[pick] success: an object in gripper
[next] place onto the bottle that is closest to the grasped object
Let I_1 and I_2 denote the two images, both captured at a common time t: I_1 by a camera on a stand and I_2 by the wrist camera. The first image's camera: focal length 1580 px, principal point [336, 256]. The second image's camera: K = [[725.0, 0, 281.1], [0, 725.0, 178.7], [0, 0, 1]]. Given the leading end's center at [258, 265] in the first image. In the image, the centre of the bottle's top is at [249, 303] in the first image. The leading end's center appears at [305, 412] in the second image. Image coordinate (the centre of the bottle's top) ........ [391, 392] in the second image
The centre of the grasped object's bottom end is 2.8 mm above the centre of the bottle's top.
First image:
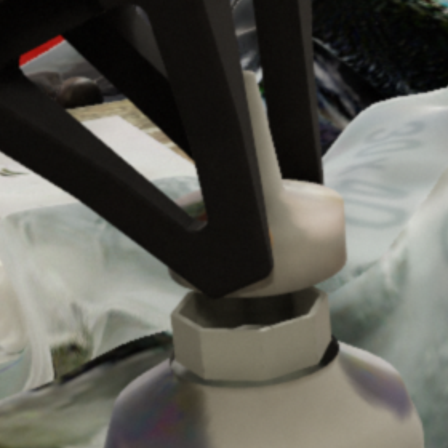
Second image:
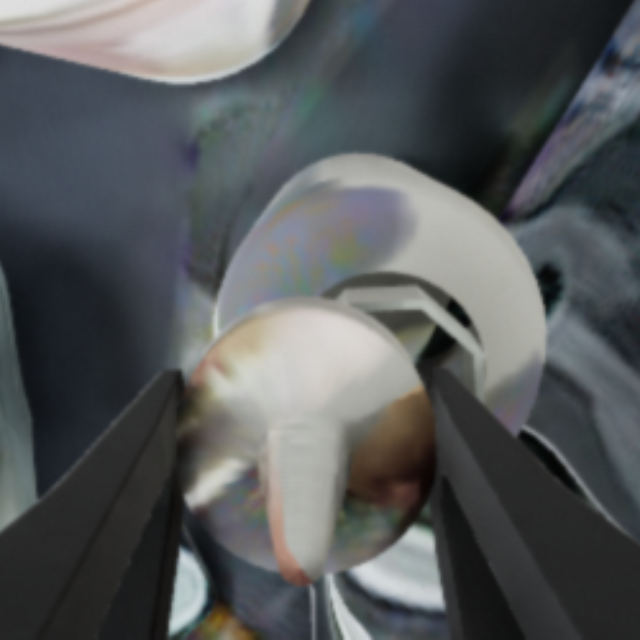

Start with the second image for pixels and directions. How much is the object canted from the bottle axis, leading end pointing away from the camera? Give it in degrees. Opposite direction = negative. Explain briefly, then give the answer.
If it were straight, the object would be seen about 23° from end-on
It's seen about 21° from end-on
Its rear end leans 23 - 21 = 2° nearer to the camera, so its leading end points further from the camera
Answer: 2

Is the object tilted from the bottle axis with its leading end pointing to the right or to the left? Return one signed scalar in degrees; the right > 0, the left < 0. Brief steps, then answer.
Leading end at [305, 412]
30 mm back along its center line: [302, 509]
If it were straight, that would be at [299, 516]
The difference has a component of 4.0 px to the right
At about 8.63 px/mm, that's 4.0 / 8.63 = 0.5 mm
Its rear end leans asin(0.5 / 30) = 1° that way, so its leading end points to the left
Answer: -1

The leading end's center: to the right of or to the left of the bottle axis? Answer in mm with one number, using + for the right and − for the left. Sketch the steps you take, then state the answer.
Leading end at [305, 412], bottle at [391, 392]
Gap along the axis ≈ 2.8 mm
Pushed straight on, it lands at [305, 405]
Its miss has a component of 86.1 px to the left
Scale that way ≈ 6.26 px/mm
Offset = 86.1 / 6.26 = 13.8 mm
Answer: -13.8
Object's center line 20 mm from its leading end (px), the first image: [250, 174]
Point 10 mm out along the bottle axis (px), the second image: [397, 418]
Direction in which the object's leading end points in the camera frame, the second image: [0.04, -0.05, 1.00]
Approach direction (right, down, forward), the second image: [0.06, -0.08, 1.00]
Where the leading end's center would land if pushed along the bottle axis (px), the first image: [259, 278]
